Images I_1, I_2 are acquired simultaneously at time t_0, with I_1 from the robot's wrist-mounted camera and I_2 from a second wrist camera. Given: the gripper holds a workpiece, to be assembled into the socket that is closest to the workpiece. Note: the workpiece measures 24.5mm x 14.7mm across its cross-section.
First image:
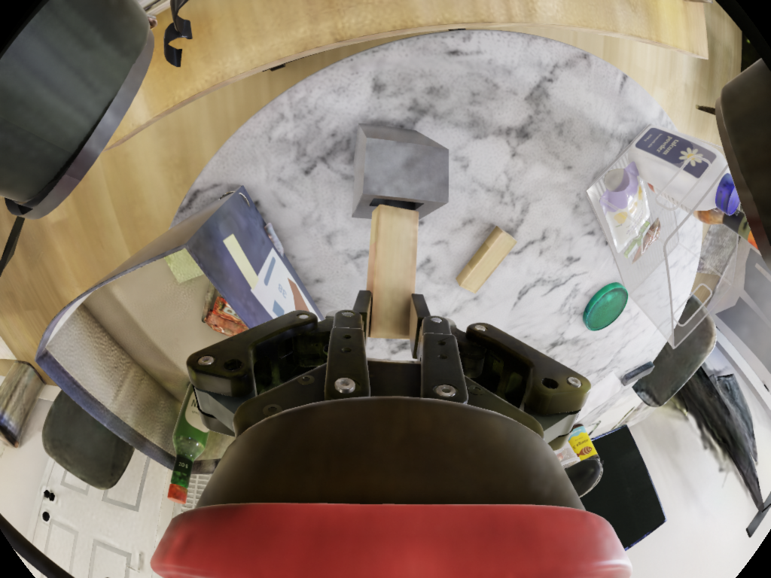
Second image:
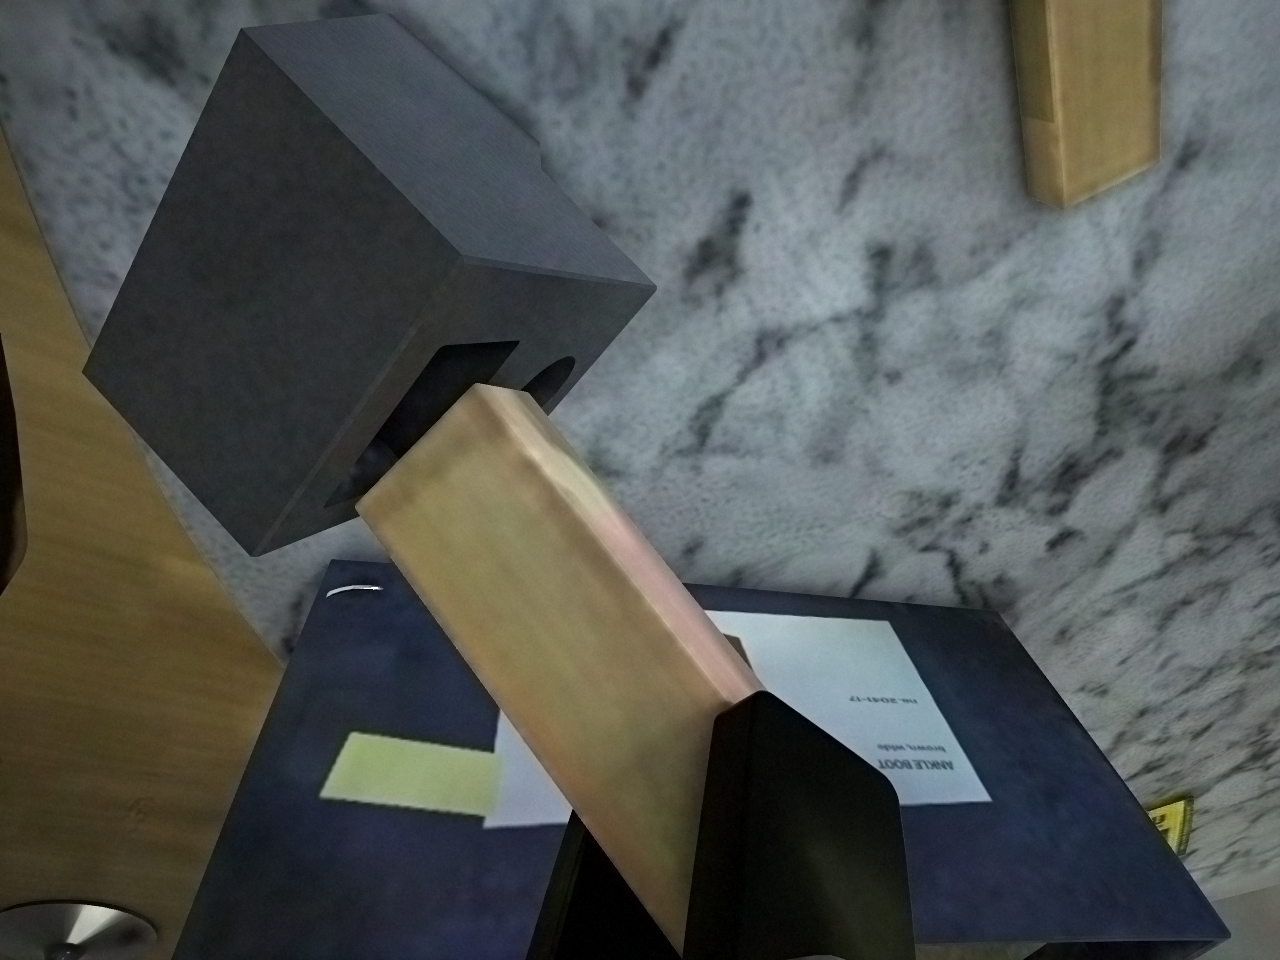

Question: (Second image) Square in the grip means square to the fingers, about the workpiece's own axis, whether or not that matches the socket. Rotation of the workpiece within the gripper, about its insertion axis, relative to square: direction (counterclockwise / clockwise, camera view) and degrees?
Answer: clockwise, 18°
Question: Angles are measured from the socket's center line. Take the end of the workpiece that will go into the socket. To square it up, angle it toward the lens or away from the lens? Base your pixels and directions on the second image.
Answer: Toward the lens
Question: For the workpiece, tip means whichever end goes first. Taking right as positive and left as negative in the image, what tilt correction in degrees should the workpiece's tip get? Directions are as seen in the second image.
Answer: -6°
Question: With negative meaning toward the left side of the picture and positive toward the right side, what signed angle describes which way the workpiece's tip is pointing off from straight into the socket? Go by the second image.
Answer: +6°
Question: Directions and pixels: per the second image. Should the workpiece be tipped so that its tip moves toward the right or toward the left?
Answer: Its tip should move toward the left.
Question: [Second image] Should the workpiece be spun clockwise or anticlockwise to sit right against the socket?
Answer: anticlockwise
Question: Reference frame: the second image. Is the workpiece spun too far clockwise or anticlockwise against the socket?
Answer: clockwise
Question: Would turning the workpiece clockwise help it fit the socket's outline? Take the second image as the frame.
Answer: No.
